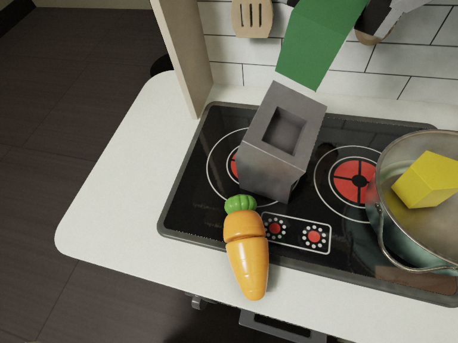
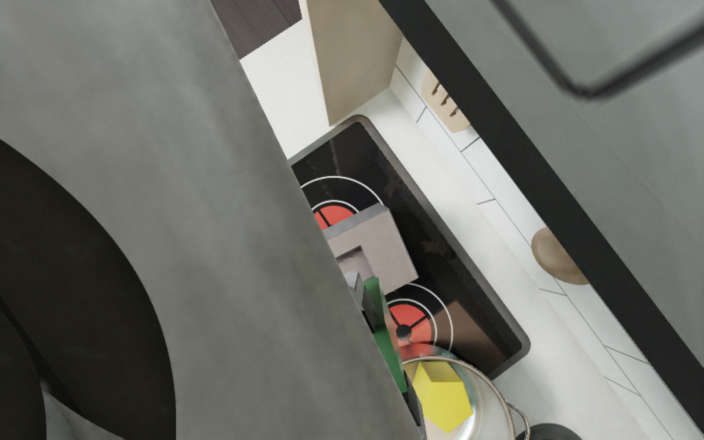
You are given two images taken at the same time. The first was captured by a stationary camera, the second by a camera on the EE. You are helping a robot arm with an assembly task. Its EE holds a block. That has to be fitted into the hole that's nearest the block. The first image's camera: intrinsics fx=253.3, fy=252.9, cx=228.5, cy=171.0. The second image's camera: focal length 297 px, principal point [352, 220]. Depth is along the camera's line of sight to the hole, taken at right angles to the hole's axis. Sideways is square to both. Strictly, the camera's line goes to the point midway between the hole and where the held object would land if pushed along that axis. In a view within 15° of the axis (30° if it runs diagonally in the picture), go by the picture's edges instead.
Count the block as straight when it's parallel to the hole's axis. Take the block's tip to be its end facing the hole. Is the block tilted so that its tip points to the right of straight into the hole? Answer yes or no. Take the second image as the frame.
yes
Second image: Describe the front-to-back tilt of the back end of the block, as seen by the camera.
Leaning toward the camera
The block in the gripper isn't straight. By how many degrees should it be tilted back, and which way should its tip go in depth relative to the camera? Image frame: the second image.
5°, tip toward the camera
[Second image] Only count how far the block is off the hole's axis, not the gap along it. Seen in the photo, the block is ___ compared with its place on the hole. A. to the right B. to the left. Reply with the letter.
B
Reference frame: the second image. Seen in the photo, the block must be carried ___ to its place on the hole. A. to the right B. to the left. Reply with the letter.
A
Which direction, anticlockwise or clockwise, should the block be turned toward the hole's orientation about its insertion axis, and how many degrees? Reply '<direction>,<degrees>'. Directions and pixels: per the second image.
anticlockwise,7
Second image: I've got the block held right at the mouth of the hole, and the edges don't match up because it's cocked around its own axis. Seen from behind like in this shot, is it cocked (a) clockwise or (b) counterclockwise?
a
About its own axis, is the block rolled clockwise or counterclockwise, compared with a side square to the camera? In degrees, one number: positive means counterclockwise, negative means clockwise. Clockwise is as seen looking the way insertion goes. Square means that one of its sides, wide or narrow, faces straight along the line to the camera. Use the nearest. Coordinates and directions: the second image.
+23
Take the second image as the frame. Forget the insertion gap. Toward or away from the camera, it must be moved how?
Away from the camera
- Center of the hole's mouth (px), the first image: [285, 130]
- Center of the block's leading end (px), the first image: [309, 59]
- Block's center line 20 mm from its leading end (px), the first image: [321, 30]
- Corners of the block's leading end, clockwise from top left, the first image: [303, 29], [342, 47], [315, 91], [274, 71]
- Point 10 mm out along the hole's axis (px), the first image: [290, 123]
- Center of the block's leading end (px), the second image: [346, 315]
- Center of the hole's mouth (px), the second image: [343, 276]
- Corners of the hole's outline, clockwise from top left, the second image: [306, 272], [360, 244], [378, 280], [325, 307]
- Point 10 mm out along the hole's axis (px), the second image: [345, 282]
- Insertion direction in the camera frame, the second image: [-0.17, -0.20, 0.96]
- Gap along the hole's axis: 68.4 mm
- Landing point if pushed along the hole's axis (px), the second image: [330, 262]
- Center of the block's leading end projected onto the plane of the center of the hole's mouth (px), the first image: [270, 125]
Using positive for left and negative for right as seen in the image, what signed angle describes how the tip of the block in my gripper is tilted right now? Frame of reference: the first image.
-5°
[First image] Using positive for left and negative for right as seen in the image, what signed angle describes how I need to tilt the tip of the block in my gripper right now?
5°
